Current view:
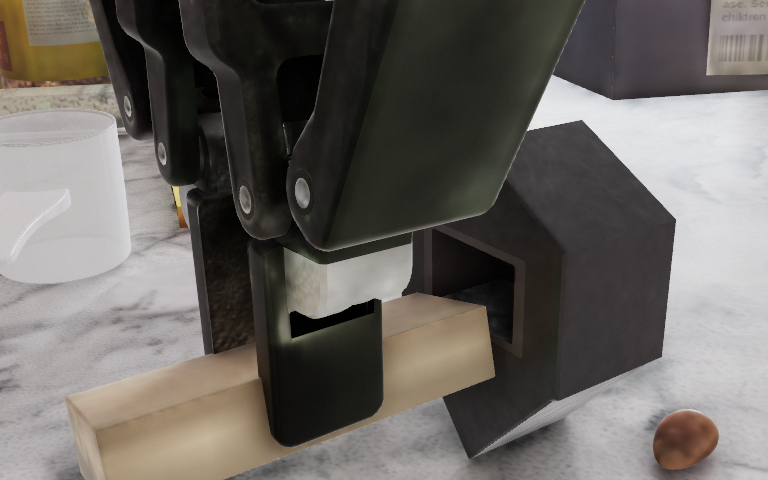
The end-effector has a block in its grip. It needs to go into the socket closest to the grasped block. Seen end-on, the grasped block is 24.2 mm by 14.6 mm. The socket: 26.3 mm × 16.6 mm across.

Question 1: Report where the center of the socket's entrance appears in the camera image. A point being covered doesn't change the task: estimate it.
(470, 283)
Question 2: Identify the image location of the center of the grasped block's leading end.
(454, 332)
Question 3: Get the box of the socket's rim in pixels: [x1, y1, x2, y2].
[431, 227, 514, 344]
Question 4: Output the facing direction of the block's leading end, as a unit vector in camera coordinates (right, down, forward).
[0.84, -0.21, 0.50]
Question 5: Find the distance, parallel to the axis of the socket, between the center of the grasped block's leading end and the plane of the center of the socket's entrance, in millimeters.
2.9 mm
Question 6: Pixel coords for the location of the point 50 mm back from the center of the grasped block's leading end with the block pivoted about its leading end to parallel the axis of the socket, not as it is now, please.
(231, 408)
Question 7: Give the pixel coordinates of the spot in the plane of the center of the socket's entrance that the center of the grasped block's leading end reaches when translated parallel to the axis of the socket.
(465, 328)
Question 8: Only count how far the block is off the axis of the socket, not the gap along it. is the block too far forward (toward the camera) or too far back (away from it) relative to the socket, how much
too far back, 6.6 mm
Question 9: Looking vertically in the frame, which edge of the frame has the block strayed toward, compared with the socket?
The bottom edge
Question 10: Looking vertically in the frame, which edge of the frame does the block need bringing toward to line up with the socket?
The top edge
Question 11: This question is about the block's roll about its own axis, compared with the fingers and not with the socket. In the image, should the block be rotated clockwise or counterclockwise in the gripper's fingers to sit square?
clockwise
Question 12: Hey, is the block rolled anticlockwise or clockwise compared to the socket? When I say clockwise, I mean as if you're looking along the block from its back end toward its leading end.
anticlockwise
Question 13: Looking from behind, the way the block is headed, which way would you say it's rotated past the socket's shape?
Counterclockwise.
